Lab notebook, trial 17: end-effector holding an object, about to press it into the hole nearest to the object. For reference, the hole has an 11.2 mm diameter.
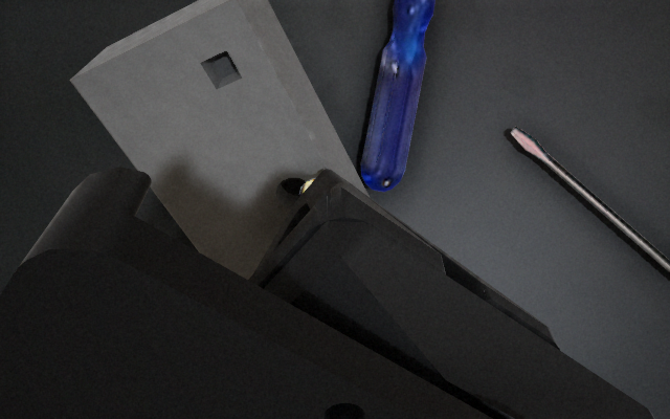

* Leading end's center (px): [317, 191]
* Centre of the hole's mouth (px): [295, 194]
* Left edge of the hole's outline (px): [275, 190]
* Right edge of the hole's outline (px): [314, 197]
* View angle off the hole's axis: 34°
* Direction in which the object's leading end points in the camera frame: [-0.10, -0.50, 0.86]
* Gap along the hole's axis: 0.6 mm
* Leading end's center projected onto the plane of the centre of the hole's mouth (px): [317, 189]
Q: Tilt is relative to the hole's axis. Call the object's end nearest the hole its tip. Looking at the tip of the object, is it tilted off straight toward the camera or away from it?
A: Away
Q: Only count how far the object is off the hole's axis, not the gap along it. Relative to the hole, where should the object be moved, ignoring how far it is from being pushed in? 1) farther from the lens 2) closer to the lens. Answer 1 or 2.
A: 1
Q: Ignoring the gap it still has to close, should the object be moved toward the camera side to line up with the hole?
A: No
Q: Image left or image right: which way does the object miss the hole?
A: Image right
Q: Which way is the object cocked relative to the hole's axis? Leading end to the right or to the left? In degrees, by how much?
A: Left, 8°
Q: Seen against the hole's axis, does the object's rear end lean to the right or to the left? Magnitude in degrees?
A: Right, 8°
